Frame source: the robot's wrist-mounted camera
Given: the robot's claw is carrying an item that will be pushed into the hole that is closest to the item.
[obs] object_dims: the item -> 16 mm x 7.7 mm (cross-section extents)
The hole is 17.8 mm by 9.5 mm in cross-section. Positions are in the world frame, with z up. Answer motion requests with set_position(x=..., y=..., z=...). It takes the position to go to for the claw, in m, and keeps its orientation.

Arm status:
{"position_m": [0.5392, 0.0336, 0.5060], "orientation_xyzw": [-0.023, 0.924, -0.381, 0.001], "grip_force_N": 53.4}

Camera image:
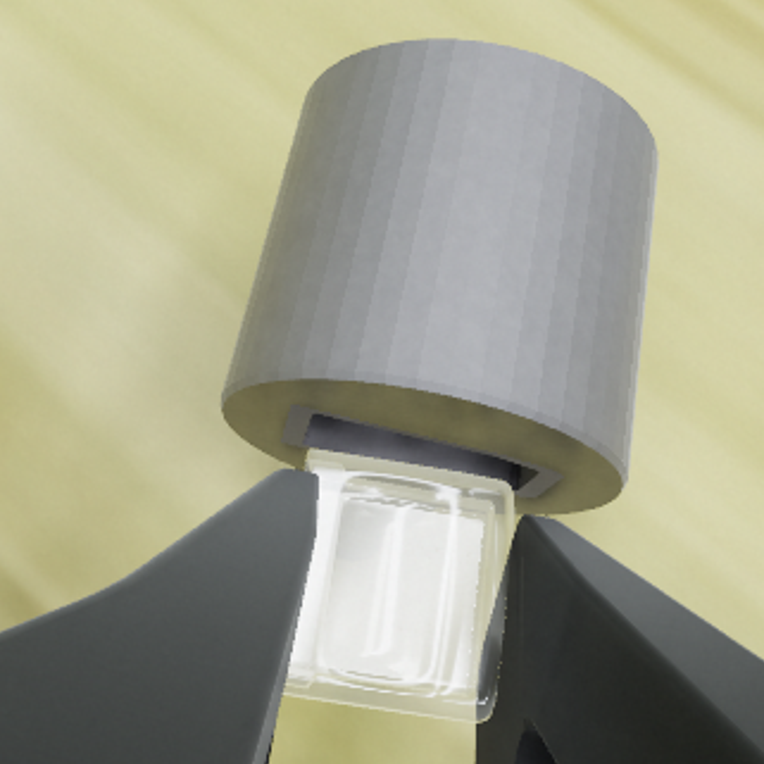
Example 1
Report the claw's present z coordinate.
0.5060 m
